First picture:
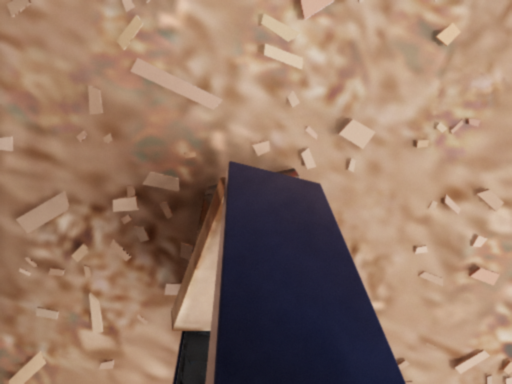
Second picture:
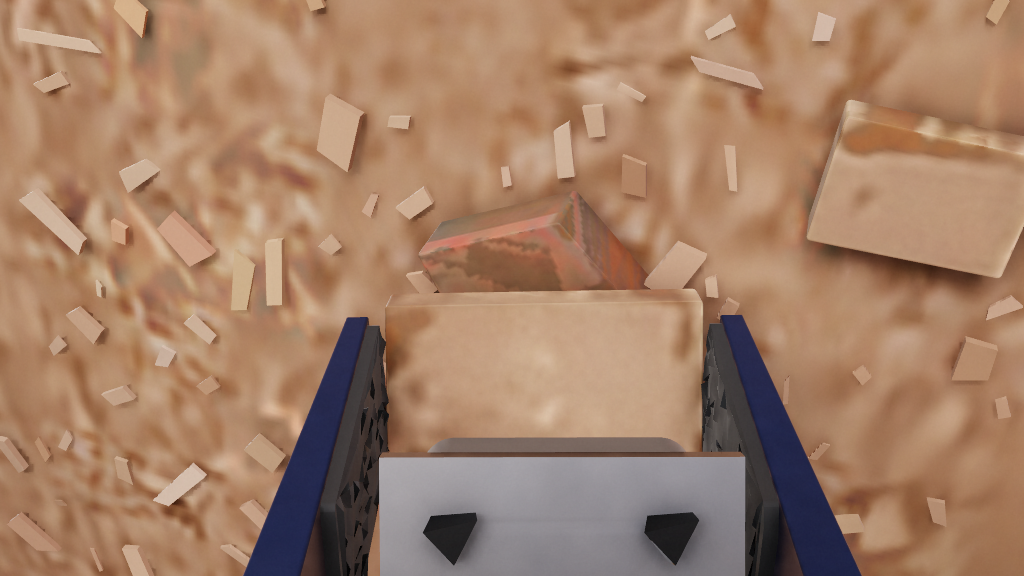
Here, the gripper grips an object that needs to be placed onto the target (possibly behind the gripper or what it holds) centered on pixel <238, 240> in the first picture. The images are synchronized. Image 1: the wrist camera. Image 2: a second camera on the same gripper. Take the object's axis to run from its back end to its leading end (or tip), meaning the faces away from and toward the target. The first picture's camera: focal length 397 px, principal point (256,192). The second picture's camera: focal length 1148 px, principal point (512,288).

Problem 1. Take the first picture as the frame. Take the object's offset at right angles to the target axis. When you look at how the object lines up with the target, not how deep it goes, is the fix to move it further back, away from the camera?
Yes
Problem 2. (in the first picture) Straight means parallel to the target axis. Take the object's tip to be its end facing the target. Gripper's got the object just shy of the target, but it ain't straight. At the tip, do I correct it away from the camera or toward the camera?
Away
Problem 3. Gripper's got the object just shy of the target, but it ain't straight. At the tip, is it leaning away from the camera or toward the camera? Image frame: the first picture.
Toward
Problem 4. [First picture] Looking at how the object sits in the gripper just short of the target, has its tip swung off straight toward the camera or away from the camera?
Its tip has swung 18° toward the camera.
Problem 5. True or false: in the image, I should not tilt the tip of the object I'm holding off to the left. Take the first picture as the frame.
True
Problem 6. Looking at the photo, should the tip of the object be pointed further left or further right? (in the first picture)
It should be pointed further right.
